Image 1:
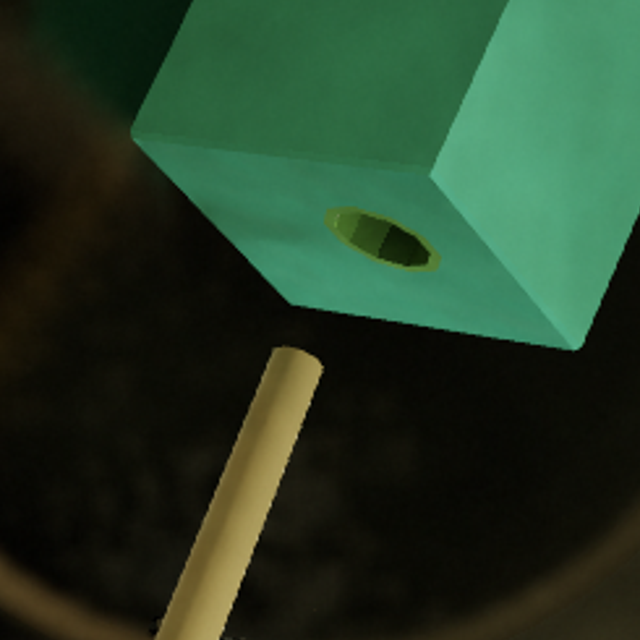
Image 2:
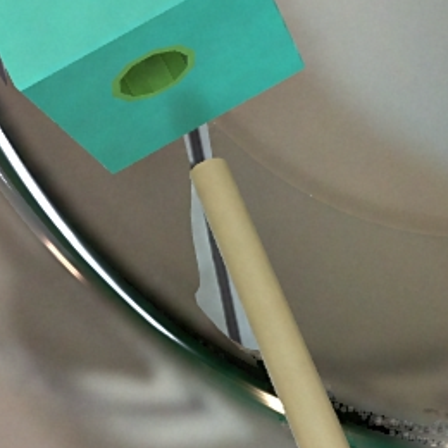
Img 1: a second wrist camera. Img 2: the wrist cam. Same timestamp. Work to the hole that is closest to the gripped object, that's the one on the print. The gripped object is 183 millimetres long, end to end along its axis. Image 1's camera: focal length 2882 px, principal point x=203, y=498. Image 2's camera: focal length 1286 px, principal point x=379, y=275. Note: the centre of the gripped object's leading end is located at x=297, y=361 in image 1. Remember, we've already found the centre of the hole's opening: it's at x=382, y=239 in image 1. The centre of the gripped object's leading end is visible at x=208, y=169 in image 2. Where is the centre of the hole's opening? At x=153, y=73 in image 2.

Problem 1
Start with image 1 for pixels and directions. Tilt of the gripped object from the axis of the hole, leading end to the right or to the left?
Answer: Left

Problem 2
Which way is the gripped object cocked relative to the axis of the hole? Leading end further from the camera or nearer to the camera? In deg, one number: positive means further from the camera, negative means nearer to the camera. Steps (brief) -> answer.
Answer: If it were straight, the gripped object would be seen about 72° from end-on
It's seen about 64° from end-on
Its tail end leans 72 - 64 = 8° nearer to the camera, so its leading end points further from the camera
Answer: 8

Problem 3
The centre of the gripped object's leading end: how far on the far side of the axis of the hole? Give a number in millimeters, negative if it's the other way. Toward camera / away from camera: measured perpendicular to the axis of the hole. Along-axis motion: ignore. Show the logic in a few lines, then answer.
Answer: Image 1: leading end at x=297, y=361, hole at x=382, y=239
Image 2: leading end at x=208, y=169, hole at x=153, y=73
Let g be the gap along the axis, d the offset away from image 1's camera, and s the offset to the right in image 1
s ≈ -2.1 mm
In image 1 it looks 11.6 mm out along the axis: 0.93 g + 0.36 d = 11.6
In image 2 it looks 0.4 mm across the axis (right is positive): 0.83 d + 0.56 s = 0.4
Solving: g = 11.7 mm, d = 1.9 mm
Answer: 1.9

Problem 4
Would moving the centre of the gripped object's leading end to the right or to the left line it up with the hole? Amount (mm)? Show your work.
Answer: Leading end at x=297, y=361, hole at x=382, y=239
Gap along the axis ≈ 11.7 mm
Pushed straight in, it lands at x=354, y=236
Its miss has a component of 26.4 px to the left
Scale that way ≈ 12.39 px/mm
Offset = 26.4 / 12.39 = 2.1 mm
Answer: Right, 2.1 mm
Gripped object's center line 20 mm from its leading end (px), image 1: x=211, y=578
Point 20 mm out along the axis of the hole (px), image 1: x=283, y=457
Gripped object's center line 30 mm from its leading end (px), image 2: x=309, y=412
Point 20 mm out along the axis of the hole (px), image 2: x=234, y=227
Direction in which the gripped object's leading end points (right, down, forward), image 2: [-0.39, -0.85, 0.35]
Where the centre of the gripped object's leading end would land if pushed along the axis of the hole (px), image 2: x=162, y=82

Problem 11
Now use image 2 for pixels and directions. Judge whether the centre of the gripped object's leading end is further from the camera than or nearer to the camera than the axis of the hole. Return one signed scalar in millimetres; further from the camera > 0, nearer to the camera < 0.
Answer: 2.8

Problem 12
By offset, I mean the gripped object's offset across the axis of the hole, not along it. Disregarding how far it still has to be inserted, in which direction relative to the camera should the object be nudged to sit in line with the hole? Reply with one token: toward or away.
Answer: toward
